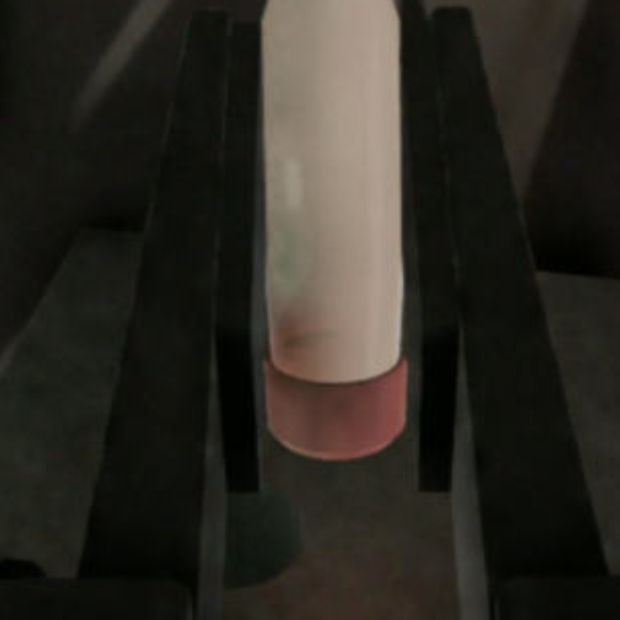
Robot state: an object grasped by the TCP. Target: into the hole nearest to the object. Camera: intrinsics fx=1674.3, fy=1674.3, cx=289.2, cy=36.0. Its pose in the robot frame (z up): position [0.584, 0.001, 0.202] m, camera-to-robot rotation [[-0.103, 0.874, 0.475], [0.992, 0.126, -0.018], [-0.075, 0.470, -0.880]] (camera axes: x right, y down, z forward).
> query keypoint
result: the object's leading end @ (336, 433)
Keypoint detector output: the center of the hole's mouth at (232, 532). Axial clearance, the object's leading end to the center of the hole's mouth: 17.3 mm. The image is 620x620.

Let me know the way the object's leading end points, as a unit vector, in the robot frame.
[0.96, 0.14, 0.25]
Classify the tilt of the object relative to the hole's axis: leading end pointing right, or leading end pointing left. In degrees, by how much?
Left, 1°
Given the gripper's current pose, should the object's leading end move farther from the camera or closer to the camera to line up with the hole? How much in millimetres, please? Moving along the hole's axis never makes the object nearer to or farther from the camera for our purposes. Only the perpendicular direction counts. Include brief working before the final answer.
Leading end at (336, 433), hole at (232, 532)
Gap along the axis ≈ 17.3 mm
Pushed straight in, it lands at (338, 551)
Its miss has a component of 24.3 px closer to the camera
Scale that way ≈ 6.49 px/mm
Offset = 24.3 / 6.49 = 3.7 mm
=> Farther, 3.7 mm
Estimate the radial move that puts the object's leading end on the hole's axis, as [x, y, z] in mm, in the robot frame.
[1.6, -12.2, -2.4]
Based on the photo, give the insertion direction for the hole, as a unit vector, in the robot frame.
[0.99, 0.13, 0.00]
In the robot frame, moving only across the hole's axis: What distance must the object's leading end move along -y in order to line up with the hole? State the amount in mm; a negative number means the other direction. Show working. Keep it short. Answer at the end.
Move right ≈ -12.0 mm, along [-0.13, 0.99, -0.11]
Move farther from the camera ≈ 3.8 mm, along [0.01, -0.11, -0.99]
y: -12.0 × 0.99 + 3.8 × -0.11 = -12.3 mm
=> 12.3
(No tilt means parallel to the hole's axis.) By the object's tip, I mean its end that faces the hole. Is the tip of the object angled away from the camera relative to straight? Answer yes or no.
no
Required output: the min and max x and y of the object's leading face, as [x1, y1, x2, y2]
[267, 402, 405, 466]
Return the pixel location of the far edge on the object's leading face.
(332, 402)
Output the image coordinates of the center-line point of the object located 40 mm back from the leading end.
(331, 73)
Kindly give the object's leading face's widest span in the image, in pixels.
137 px
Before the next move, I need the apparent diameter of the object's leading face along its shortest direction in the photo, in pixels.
63 px
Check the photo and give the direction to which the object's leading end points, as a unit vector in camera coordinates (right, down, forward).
[0.02, 0.97, 0.23]
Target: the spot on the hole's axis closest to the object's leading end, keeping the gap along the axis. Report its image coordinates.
(225, 414)
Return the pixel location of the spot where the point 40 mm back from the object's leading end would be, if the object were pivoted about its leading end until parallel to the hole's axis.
(329, 112)
